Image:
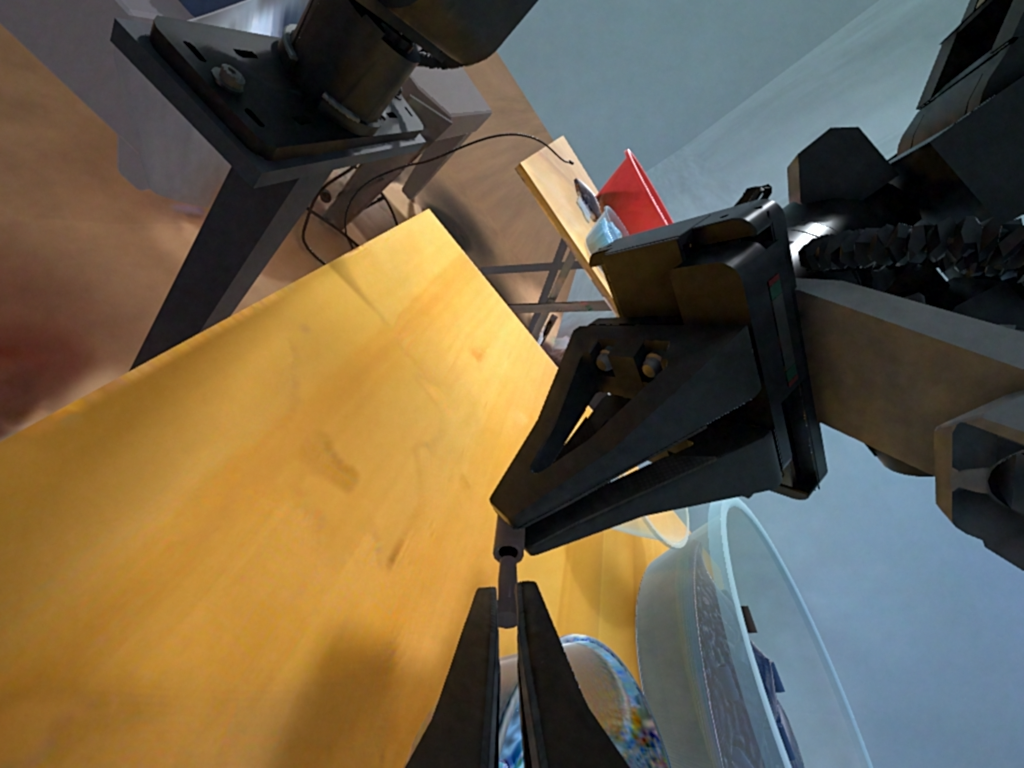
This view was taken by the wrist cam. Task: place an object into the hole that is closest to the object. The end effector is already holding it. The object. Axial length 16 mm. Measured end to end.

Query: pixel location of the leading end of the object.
(508, 561)

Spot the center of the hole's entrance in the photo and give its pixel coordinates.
(508, 554)

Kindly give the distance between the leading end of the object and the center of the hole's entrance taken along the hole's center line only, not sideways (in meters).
0.001 m

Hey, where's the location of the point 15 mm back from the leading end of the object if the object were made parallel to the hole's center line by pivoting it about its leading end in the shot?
(502, 614)

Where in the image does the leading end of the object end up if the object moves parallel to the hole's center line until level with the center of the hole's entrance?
(508, 558)

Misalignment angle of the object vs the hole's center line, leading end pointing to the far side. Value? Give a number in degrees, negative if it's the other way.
-1.5

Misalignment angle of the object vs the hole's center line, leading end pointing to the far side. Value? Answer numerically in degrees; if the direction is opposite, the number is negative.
-1.5

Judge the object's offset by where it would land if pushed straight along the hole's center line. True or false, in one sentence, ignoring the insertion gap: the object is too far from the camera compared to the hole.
True, it is too far from the camera.

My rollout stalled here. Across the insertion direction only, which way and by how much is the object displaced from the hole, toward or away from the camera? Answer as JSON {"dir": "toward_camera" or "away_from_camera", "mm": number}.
{"dir": "away_from_camera", "mm": 2}

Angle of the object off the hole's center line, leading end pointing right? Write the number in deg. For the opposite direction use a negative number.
-4.0

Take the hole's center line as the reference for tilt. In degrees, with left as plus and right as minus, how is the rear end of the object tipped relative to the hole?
-4.0°
